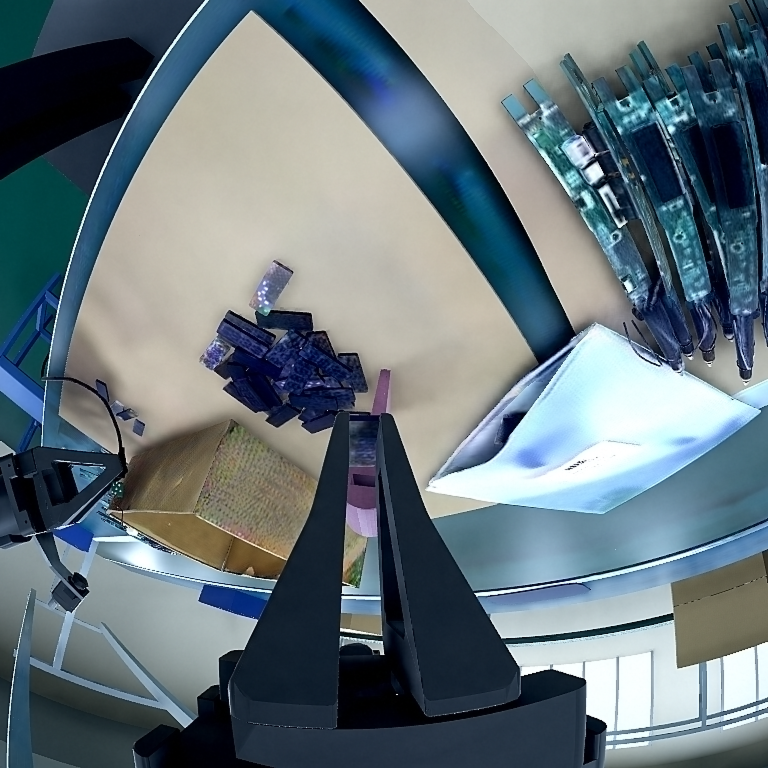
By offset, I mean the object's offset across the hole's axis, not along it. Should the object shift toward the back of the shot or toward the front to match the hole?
Toward the back
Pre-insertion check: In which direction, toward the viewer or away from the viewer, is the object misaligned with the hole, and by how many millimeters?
Toward the viewer, 4.3 mm
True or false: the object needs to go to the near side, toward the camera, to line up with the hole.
False
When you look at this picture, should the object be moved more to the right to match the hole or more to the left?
right
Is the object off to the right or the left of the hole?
It's off to the left.
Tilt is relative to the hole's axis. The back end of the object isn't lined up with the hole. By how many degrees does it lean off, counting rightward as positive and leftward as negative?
+6°
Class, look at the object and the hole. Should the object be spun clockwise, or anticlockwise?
clockwise
